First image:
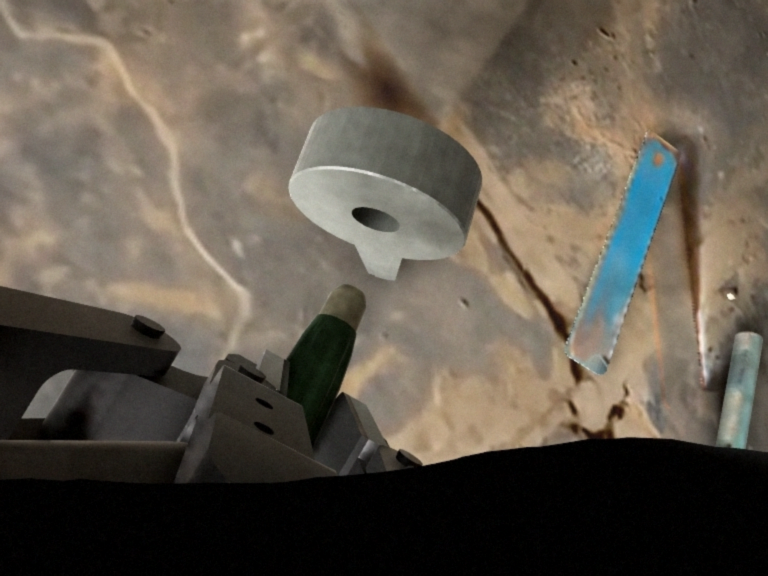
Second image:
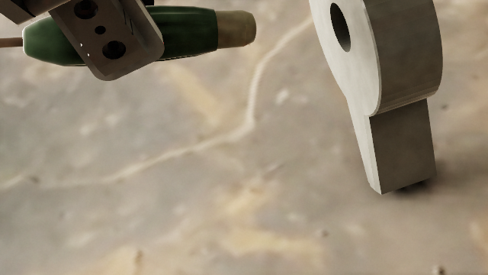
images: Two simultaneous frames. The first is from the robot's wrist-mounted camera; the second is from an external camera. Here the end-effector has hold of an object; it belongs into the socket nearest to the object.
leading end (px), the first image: [353, 290]
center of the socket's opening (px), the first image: [375, 220]
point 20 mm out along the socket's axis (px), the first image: [356, 278]
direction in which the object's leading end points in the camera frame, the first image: [0.37, -0.80, 0.48]
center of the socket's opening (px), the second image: [340, 27]
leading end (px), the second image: [255, 27]
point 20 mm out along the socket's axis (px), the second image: [279, 47]
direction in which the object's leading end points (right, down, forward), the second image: [0.98, -0.08, 0.19]
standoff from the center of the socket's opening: 26.4 mm
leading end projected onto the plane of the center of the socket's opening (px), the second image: [337, 1]
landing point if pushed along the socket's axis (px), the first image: [380, 209]

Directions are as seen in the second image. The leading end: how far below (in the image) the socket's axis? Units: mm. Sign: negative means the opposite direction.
-7.8

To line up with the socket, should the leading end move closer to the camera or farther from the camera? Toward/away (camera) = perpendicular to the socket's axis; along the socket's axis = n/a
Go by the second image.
farther

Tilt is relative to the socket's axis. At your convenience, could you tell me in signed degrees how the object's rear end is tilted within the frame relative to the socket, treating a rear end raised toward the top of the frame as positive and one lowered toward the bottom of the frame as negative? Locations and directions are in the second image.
+14°

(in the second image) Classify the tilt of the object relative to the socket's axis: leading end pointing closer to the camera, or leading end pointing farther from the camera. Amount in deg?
0 degrees
